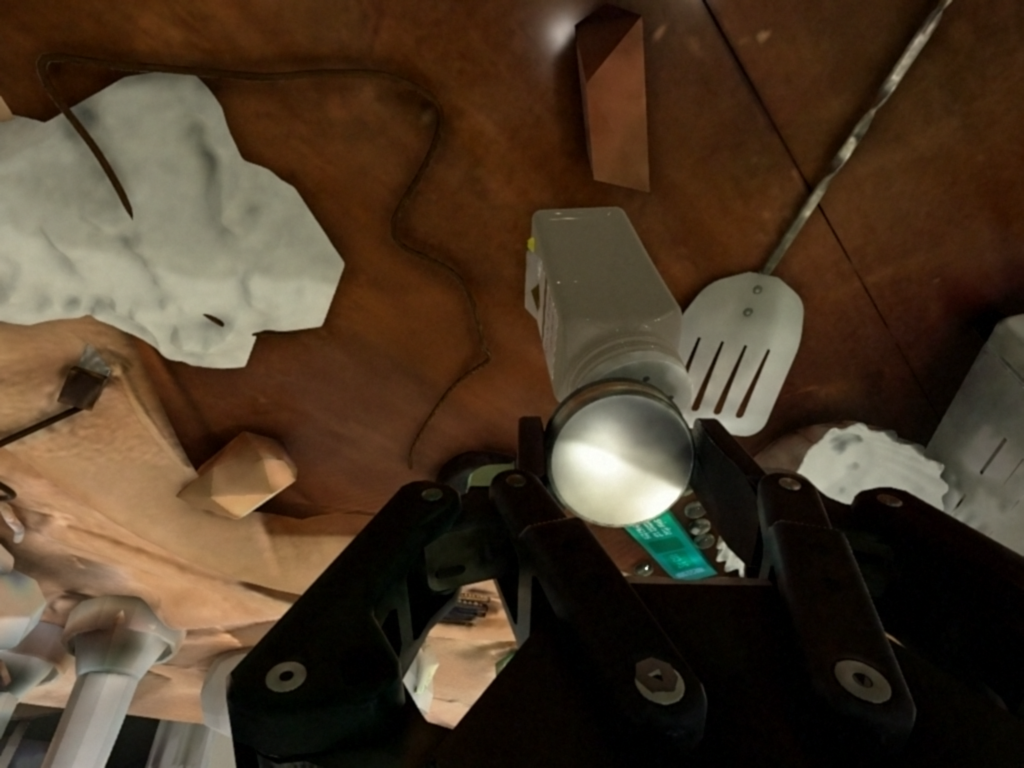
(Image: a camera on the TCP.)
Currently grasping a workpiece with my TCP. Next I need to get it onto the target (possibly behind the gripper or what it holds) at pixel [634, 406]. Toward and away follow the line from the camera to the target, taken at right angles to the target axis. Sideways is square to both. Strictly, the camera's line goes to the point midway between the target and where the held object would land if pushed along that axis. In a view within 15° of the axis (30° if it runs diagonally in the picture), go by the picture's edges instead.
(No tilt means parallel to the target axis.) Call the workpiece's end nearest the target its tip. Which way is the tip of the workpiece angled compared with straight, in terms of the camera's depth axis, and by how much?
Away from the camera, 28°

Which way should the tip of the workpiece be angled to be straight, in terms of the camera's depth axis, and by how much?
Toward the camera, 28°

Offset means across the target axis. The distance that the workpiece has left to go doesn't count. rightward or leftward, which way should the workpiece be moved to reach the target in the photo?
rightward

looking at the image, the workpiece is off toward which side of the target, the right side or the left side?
the left side
